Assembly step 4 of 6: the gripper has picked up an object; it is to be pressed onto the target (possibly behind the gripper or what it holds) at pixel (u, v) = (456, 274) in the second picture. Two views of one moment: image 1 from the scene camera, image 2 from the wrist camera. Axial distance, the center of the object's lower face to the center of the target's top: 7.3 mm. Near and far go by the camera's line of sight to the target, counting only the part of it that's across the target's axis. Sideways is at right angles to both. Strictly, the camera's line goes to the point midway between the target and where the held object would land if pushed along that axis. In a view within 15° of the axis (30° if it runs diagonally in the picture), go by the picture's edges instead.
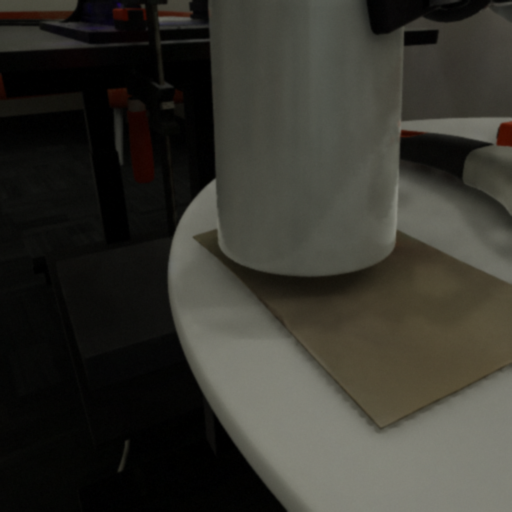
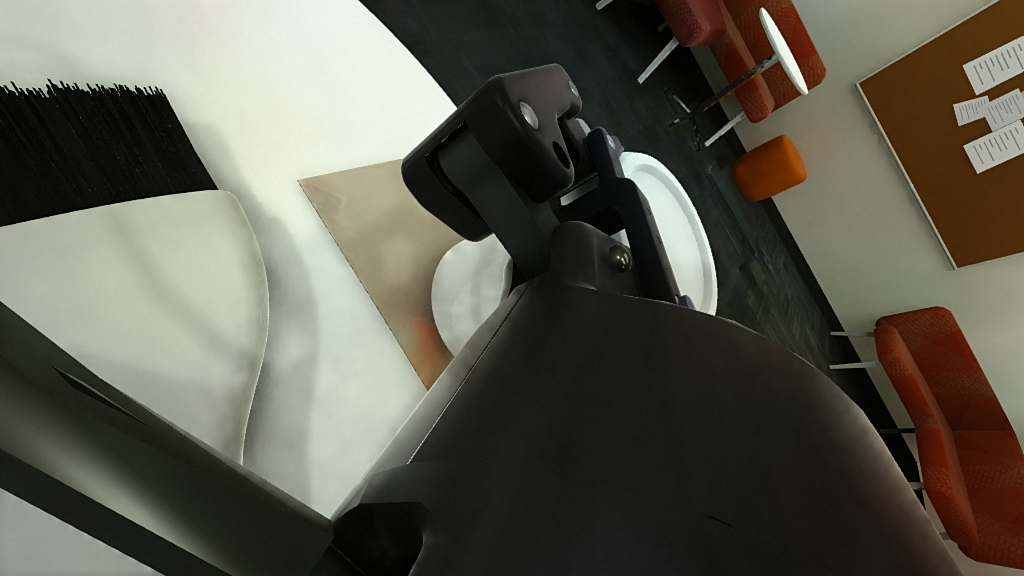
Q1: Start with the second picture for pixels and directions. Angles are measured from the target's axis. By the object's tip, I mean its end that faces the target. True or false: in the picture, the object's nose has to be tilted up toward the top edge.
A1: False
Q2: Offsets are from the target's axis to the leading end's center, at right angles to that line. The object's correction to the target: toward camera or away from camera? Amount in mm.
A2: Toward camera, 8.3 mm.
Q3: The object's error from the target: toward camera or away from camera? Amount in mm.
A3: Away from camera, 8.3 mm.
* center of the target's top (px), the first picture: [351, 271]
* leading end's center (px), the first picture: [304, 239]
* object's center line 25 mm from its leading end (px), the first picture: [304, 193]
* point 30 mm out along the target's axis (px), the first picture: [356, 214]
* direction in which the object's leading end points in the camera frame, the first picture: [0.03, 0.91, 0.41]
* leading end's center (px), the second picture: [494, 306]
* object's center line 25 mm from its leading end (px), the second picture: [519, 297]
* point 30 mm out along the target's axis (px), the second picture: [482, 257]
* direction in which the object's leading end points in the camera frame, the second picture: [-0.63, 0.26, 0.73]
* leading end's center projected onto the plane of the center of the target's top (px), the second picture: [487, 309]
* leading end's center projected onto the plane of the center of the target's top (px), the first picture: [304, 251]
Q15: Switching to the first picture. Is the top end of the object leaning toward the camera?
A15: No
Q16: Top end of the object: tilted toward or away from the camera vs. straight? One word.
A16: away
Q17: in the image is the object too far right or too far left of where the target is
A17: too far left
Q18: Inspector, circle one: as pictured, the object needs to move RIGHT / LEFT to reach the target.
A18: Right
